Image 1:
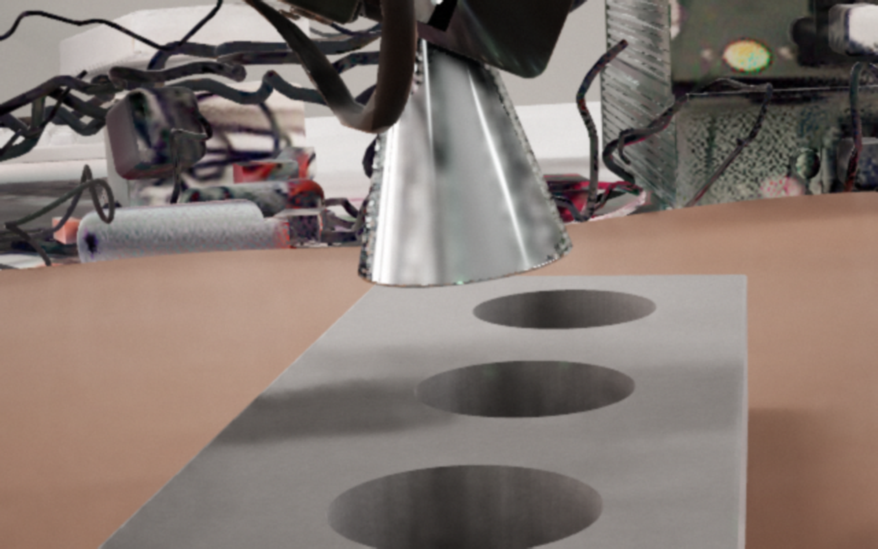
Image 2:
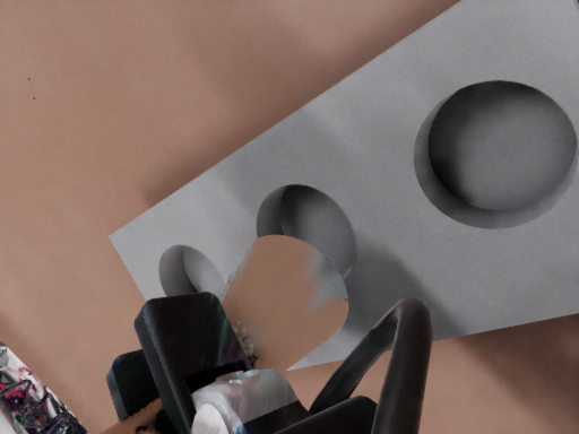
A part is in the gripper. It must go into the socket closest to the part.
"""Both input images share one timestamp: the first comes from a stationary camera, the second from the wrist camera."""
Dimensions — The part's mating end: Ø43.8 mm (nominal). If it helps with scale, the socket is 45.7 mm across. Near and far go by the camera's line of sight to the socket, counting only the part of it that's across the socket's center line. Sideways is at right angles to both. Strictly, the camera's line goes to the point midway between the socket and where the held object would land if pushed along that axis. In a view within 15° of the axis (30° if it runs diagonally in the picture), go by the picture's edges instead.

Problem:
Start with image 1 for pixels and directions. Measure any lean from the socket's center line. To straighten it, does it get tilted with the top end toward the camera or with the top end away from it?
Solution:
Top away
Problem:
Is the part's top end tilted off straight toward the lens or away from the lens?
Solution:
Toward the lens, 2 degrees.
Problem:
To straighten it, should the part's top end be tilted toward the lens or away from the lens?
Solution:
Away from the lens, 2 degrees.
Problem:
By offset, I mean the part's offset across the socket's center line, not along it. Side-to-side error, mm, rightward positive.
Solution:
-11 mm
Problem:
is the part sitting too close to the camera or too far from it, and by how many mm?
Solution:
too close to the camera, 3 mm
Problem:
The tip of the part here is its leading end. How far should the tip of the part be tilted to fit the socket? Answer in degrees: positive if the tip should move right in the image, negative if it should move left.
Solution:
-5°
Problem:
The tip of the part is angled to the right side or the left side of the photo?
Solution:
It is angled to the right side.
